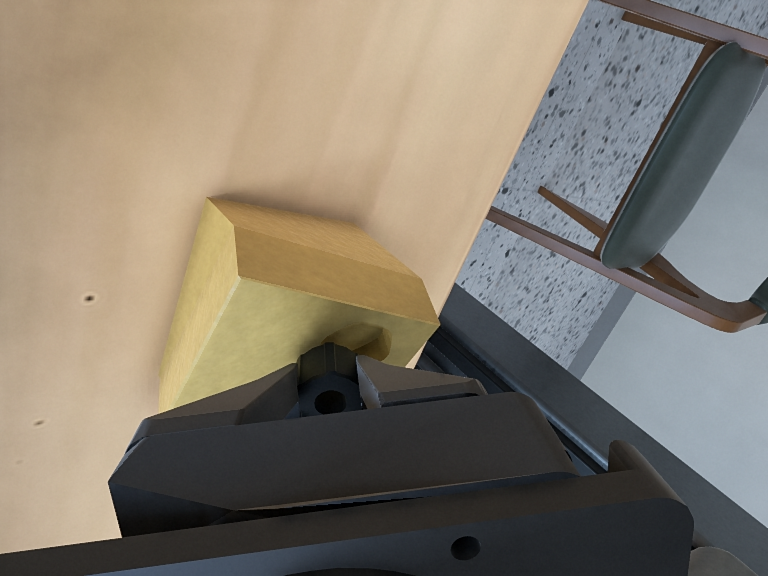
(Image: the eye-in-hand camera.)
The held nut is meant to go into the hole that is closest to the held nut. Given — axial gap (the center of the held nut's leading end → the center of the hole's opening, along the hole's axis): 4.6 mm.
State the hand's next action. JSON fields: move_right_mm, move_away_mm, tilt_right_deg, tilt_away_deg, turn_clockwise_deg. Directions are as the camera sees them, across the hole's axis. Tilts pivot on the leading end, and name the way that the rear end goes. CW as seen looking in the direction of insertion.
{"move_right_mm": 9.5, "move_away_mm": -0.7, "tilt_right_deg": 5, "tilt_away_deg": 16, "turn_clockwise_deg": 0}
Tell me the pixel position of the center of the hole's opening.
(355, 348)
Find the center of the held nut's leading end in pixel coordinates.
(329, 369)
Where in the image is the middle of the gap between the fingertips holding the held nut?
(330, 378)
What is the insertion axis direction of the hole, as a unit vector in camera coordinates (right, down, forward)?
[-0.23, -0.69, 0.69]
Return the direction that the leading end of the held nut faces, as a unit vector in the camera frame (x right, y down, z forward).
[-0.11, -0.49, 0.86]
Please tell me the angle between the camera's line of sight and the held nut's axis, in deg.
37°
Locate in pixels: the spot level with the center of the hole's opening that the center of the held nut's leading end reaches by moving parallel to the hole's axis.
(326, 357)
